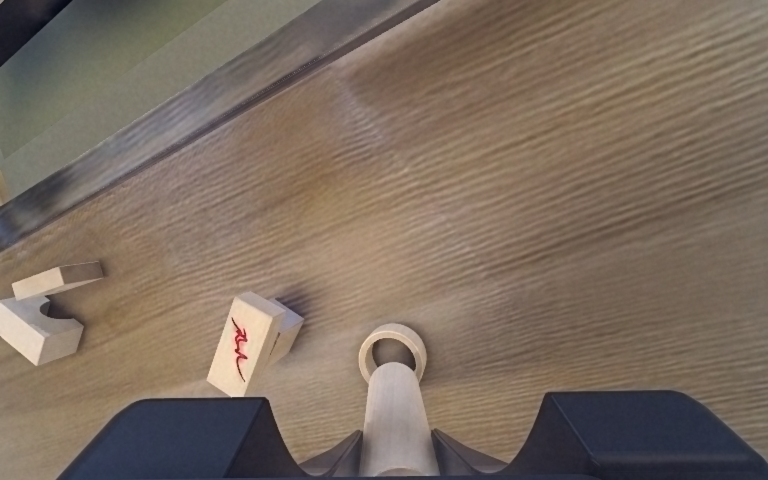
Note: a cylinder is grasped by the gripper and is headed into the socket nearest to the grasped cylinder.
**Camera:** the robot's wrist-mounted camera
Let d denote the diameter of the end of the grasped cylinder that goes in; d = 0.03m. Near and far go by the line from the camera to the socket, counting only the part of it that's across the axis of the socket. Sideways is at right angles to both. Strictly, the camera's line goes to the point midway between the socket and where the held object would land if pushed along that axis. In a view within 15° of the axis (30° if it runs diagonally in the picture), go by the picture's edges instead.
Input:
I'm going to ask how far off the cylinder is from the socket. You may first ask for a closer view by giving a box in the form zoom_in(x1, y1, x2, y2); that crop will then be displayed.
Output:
zoom_in(240, 230, 490, 480)
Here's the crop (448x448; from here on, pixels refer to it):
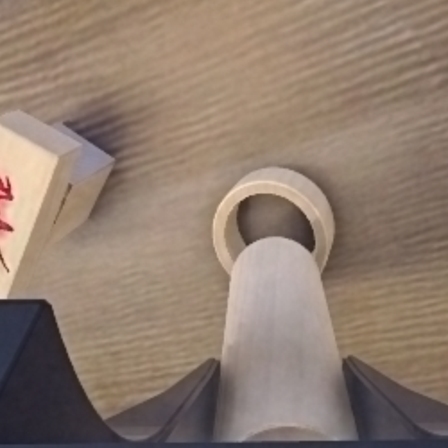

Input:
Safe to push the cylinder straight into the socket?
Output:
No. Swing the cylinder's tail end 11° left and 11° away from the camera, pivoting on its leading end. Shift the cylinder 8.5 mm left and 6.7 mm toward the camera. Then slide it straight in.

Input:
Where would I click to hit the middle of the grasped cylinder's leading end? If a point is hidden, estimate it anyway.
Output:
[275, 281]

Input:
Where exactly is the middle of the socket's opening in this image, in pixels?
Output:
[268, 239]

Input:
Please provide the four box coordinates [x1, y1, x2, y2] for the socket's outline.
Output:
[223, 193, 315, 286]

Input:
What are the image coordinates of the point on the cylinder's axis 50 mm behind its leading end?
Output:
[280, 371]

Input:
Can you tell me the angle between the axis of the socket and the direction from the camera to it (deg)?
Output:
29°

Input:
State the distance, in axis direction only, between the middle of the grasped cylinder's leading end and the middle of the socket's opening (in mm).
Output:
9.4 mm

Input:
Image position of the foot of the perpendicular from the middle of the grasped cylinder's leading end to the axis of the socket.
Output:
[261, 251]

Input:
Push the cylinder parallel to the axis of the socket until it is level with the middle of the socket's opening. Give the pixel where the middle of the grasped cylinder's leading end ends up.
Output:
[281, 268]

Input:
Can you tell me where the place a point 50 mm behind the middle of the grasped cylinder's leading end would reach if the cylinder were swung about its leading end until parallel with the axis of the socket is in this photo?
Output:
[228, 382]
